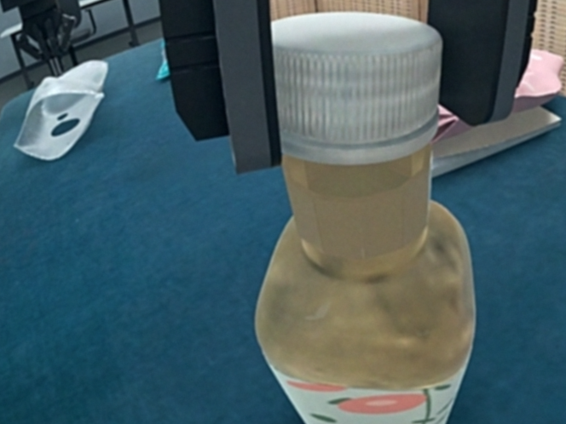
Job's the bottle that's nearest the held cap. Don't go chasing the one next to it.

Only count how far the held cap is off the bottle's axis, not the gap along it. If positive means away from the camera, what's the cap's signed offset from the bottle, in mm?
+2.9 mm
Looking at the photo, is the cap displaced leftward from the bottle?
Yes
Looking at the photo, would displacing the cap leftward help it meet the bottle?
No
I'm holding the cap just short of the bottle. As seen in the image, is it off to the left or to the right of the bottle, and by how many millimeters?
To the left, 1.1 mm
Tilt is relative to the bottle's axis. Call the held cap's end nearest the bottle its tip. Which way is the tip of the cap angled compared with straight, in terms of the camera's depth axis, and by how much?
Toward the camera, 2°
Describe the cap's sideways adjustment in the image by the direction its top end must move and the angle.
Left, 6°
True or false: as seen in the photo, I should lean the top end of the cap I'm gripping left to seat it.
True
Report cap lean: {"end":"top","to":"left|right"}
{"end":"top","to":"right"}
